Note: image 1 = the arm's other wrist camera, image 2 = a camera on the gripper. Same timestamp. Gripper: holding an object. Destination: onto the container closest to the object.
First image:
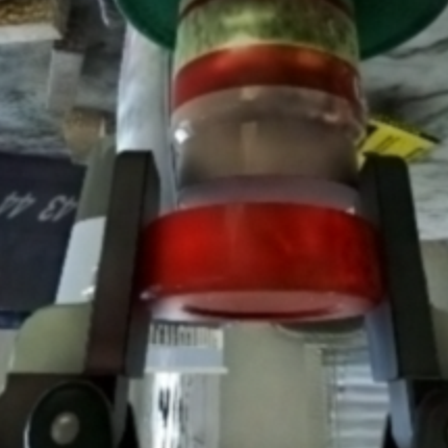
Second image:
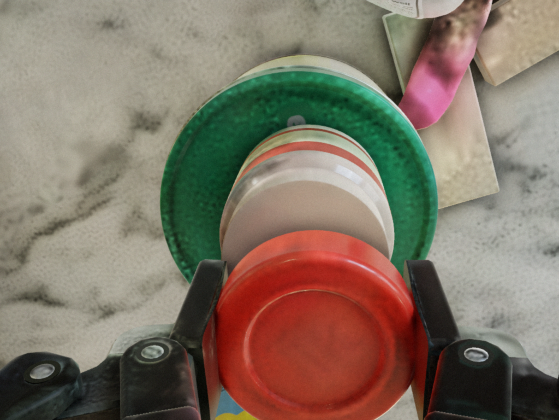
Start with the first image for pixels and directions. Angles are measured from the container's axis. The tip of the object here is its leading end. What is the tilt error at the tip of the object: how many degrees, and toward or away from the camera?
2° away from the camera
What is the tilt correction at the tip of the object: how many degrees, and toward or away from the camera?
2° toward the camera
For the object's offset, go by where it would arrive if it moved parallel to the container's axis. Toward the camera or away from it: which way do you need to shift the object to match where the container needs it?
Away
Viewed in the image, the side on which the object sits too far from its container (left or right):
Left
